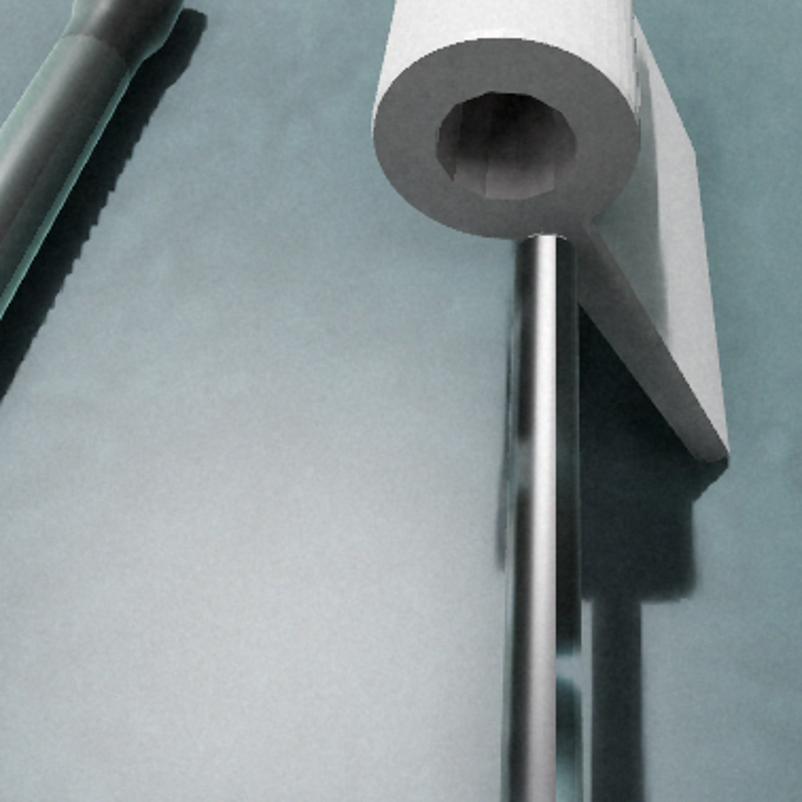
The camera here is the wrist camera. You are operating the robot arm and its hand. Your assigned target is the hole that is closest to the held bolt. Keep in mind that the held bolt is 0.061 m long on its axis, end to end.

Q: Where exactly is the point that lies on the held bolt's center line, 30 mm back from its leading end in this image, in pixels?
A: (541, 721)
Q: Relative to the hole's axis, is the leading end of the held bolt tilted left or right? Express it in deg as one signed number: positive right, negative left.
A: -1
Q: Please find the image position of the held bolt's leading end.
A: (545, 246)
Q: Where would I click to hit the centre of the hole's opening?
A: (505, 149)
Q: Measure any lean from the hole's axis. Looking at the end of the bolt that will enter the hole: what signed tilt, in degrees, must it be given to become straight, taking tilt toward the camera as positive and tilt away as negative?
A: -10°
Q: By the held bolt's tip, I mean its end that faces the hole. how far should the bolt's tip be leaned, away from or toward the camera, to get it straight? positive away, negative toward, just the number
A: +10°
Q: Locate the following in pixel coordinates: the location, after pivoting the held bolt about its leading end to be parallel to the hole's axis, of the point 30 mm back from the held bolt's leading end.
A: (532, 701)
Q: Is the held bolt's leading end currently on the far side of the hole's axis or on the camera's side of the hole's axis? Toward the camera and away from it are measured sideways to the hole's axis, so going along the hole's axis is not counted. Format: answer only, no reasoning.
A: Far side
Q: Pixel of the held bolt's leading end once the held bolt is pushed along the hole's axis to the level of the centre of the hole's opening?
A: (546, 203)
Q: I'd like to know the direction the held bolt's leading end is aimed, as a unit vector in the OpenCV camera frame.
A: [0.02, -0.87, 0.48]
